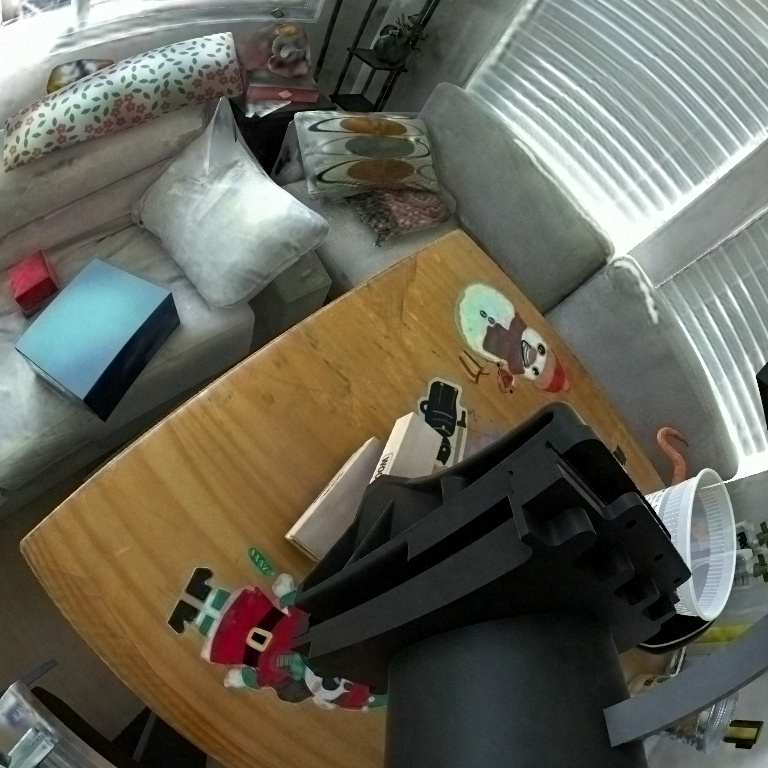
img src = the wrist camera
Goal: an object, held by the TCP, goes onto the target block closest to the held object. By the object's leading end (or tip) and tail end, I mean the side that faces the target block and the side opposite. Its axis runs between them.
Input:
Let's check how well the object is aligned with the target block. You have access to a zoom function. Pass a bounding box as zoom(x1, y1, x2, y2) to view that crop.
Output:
zoom(230, 360, 510, 640)
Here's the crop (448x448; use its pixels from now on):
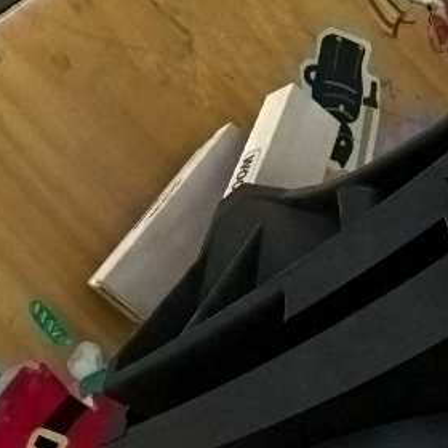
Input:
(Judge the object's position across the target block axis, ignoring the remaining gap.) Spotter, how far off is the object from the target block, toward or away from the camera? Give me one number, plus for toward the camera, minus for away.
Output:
-15.3 mm
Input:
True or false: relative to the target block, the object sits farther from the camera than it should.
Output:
True
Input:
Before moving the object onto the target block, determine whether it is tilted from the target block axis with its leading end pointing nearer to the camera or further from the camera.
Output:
nearer
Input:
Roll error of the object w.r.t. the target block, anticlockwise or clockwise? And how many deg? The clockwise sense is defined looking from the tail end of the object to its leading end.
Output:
10° anticlockwise
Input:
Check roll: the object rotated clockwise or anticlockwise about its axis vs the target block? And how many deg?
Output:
10° anticlockwise
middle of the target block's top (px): [195, 220]
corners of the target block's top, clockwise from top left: [230, 119], [281, 163], [157, 328], [98, 281]
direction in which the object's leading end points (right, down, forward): [-0.60, 0.38, 0.71]
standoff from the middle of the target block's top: 20.8 mm
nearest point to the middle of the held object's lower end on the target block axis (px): [214, 214]
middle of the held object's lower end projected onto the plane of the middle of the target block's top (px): [234, 209]
